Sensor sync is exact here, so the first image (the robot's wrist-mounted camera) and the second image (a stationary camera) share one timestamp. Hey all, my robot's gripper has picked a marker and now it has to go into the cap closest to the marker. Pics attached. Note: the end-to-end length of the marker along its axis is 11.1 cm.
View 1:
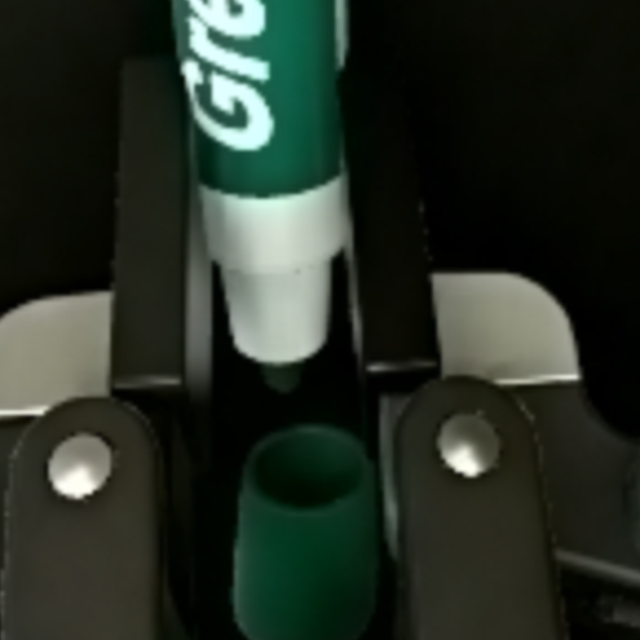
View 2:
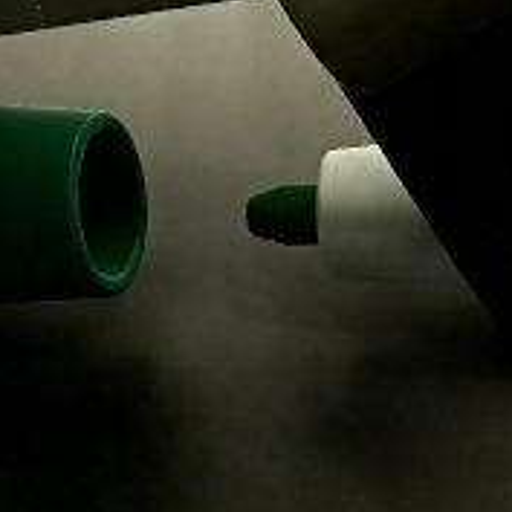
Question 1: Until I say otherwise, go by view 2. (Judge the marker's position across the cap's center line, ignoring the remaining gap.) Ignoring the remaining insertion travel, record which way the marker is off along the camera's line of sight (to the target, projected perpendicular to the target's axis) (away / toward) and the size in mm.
Away, 3.1 mm

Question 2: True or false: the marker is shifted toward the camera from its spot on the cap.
False
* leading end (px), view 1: [284, 384]
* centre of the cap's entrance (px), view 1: [309, 466]
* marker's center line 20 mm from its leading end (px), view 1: [274, 241]
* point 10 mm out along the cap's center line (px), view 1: [307, 400]
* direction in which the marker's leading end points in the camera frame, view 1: [0.04, 0.91, 0.40]
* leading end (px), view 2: [250, 215]
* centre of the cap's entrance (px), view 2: [112, 203]
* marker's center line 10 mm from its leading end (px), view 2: [364, 213]
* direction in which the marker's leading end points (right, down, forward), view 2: [-1.00, 0.01, 0.06]
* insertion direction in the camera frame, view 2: [-1.00, 0.00, 0.07]
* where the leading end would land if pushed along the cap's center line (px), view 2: [127, 216]
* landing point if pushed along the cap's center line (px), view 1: [287, 456]
